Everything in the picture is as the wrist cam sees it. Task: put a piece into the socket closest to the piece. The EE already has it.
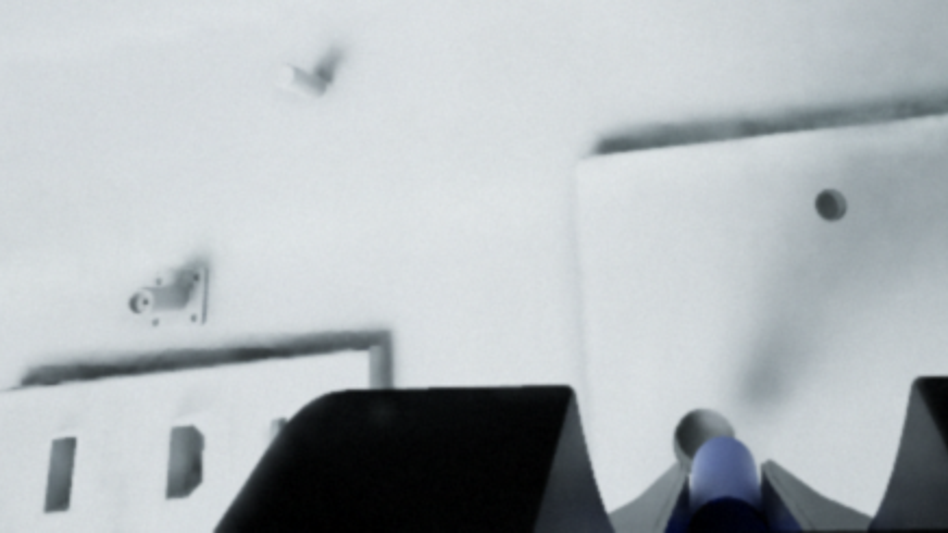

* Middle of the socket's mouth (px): (704, 442)
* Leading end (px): (724, 471)
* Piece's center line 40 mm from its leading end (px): (727, 529)
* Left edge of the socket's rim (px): (673, 442)
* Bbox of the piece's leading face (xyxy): [692, 435, 756, 508]
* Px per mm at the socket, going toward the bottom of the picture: 4.1
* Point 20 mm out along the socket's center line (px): (704, 464)
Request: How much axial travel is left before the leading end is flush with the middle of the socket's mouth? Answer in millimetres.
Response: Hard to tell when looking along the axis: roughly 2 to 24 mm. A side view would help.
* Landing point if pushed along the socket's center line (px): (723, 451)
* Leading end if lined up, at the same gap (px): (704, 462)
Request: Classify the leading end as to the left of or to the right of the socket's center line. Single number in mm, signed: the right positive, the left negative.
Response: 4.9
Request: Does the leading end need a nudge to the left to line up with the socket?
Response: Yes
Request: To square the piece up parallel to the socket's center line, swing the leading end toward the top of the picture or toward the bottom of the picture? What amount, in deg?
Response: Up, 1°
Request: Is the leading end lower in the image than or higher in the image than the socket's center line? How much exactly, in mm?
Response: Lower, 1.9 mm
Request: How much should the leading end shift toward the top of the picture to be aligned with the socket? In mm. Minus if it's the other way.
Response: 1.9
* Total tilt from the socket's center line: 1°
